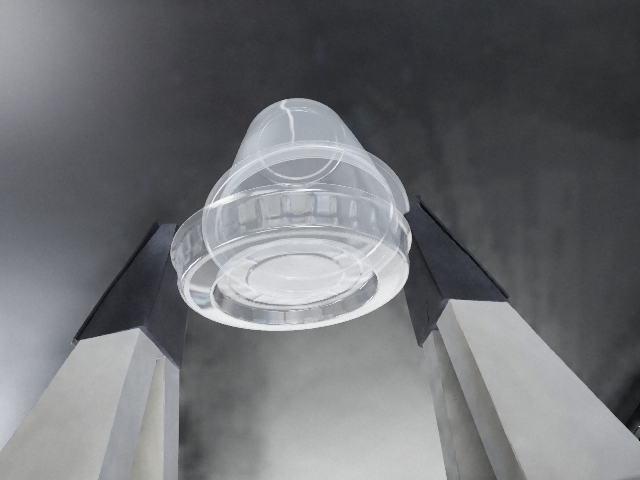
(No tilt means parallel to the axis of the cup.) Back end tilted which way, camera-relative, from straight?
Away from the camera.
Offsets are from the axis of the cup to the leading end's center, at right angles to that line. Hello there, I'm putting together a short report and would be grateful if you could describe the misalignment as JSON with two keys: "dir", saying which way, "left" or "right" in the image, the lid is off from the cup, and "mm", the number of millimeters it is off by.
{"dir": "left", "mm": 3.4}
